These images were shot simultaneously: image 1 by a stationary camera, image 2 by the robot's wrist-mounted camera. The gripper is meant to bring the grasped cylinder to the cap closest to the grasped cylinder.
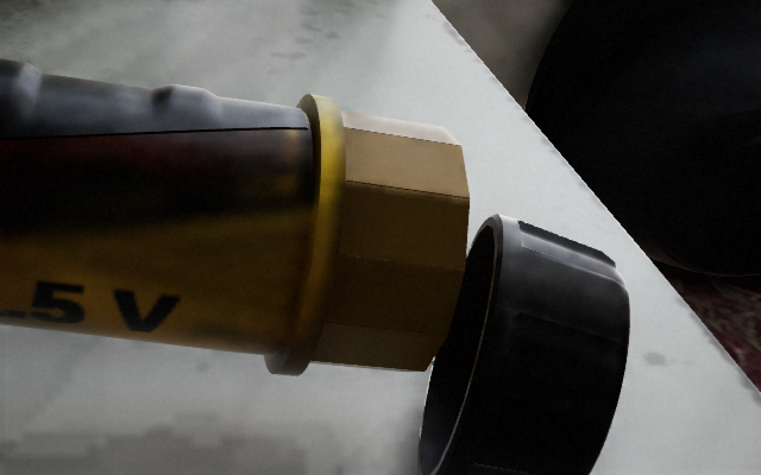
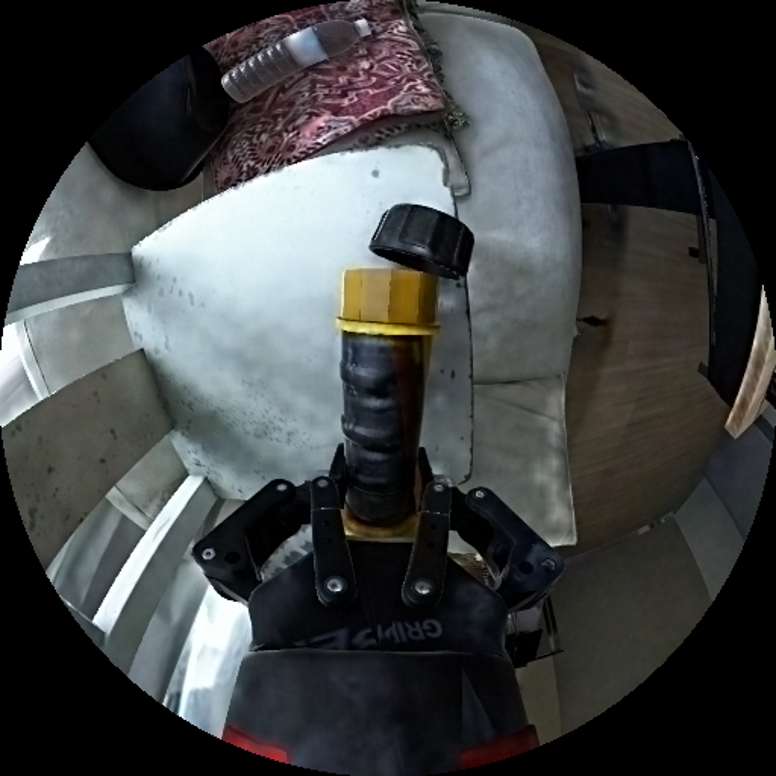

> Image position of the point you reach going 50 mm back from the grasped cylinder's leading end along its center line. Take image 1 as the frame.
(150, 216)
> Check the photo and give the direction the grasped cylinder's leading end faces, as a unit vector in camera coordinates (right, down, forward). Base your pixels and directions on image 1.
[0.96, 0.12, 0.26]
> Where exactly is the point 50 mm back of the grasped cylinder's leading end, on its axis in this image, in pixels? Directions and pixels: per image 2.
(385, 375)
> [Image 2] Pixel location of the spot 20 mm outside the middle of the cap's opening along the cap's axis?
(404, 299)
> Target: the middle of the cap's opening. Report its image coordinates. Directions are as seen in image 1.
(455, 348)
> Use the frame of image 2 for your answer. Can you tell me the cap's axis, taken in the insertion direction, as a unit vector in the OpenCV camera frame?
[0.30, -0.89, -0.33]
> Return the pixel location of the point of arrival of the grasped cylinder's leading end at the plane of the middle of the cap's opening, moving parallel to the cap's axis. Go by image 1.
(476, 264)
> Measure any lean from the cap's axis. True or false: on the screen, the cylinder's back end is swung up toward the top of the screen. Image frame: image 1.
False
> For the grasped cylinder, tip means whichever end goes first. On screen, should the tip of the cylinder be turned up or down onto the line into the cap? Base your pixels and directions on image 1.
down
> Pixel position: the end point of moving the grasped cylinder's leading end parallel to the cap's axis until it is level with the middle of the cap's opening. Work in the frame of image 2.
(398, 254)
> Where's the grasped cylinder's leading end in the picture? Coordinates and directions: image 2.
(391, 274)
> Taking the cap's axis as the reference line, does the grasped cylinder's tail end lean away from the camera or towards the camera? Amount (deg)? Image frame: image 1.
Towards, 12°
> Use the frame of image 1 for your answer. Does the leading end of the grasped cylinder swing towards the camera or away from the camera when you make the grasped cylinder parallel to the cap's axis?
Towards
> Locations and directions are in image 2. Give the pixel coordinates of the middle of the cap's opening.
(416, 264)
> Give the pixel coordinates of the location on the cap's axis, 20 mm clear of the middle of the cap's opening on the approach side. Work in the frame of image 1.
(350, 321)
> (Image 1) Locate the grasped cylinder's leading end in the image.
(424, 250)
